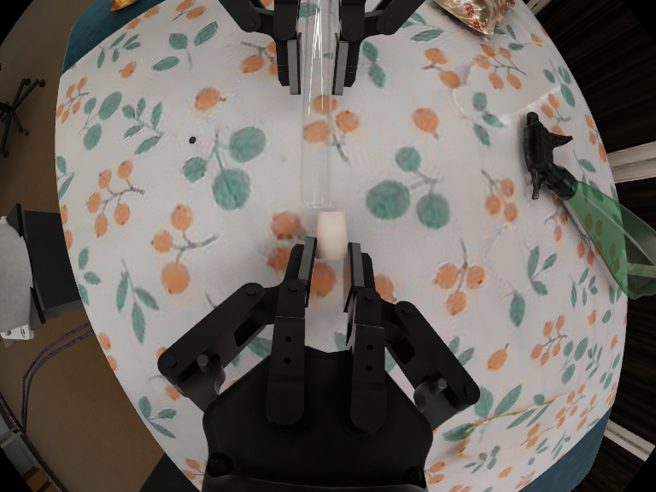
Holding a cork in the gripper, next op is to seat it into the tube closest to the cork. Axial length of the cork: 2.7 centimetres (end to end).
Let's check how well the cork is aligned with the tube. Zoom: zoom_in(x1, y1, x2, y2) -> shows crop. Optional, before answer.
zoom_in(270, 170, 370, 270)
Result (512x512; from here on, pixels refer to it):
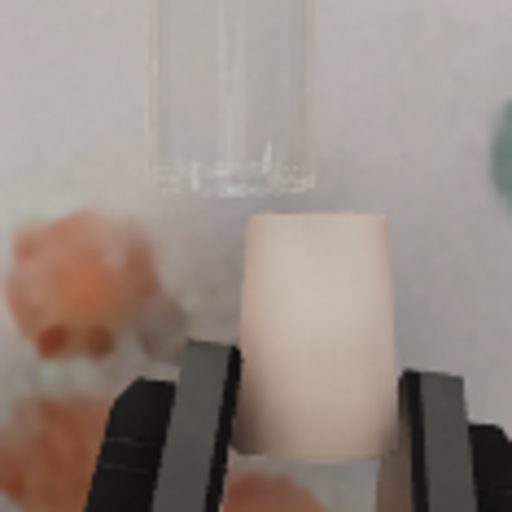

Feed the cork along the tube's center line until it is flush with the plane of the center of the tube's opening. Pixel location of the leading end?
(318, 186)

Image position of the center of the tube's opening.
(229, 185)

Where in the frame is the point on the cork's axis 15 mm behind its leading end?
(316, 347)

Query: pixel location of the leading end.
(318, 215)

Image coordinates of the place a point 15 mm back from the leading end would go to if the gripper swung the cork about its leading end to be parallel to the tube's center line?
(317, 347)

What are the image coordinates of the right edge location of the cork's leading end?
(388, 216)

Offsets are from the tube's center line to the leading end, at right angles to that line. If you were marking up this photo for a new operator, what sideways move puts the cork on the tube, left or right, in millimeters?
Left, 10.0 mm

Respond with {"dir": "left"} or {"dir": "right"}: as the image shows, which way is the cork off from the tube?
{"dir": "right"}

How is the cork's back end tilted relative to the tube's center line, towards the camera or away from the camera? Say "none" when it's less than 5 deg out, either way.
none

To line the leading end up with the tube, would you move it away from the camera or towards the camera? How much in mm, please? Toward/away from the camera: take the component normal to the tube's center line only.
Can't tell exactly from this view: somewhere between 15.0 mm towards and 2.0 mm away. I'd look again from closer, or from another side.

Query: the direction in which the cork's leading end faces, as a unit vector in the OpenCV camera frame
[0.01, -1.00, -0.07]
